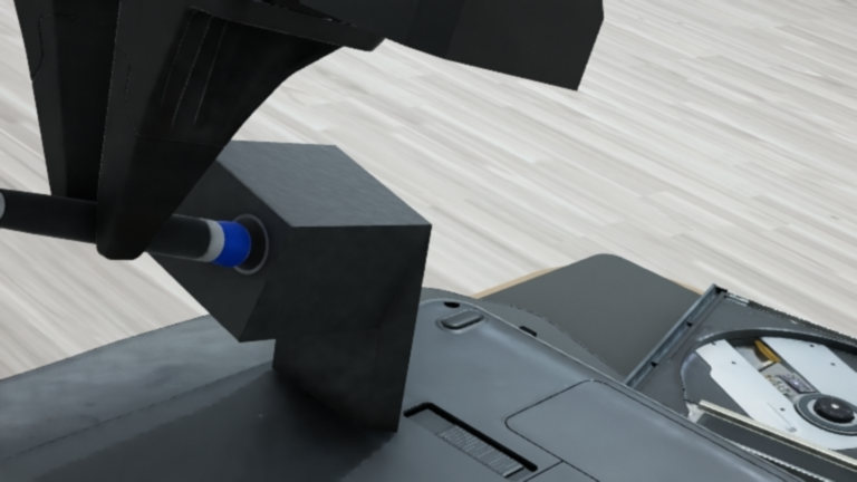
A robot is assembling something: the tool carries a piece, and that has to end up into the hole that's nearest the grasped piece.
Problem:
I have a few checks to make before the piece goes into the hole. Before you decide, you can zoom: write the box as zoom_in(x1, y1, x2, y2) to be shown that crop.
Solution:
zoom_in(110, 140, 290, 320)
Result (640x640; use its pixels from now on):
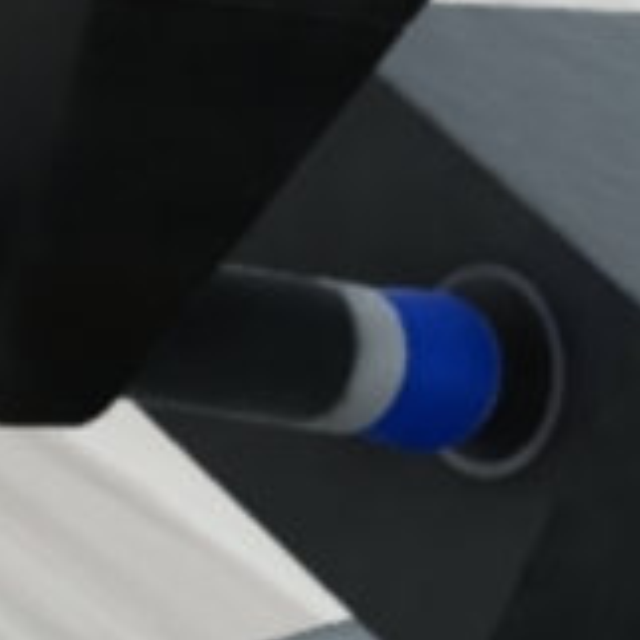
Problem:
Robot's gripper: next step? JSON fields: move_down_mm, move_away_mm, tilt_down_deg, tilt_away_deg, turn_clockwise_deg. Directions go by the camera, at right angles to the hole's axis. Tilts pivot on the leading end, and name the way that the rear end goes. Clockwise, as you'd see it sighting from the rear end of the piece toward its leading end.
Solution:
{"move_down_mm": -0.3, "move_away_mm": 0.8, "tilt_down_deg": 7, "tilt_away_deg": 6, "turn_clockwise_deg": 0}
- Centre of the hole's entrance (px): [485, 370]
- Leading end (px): [450, 375]
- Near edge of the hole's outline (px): [553, 368]
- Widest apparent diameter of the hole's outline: 188 px
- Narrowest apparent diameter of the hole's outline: 135 px
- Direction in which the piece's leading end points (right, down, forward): [0.53, 0.10, 0.84]
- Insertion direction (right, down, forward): [0.61, -0.02, 0.79]
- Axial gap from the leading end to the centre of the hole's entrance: 4.4 mm
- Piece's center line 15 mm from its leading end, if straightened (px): [301, 379]
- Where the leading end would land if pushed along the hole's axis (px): [492, 374]
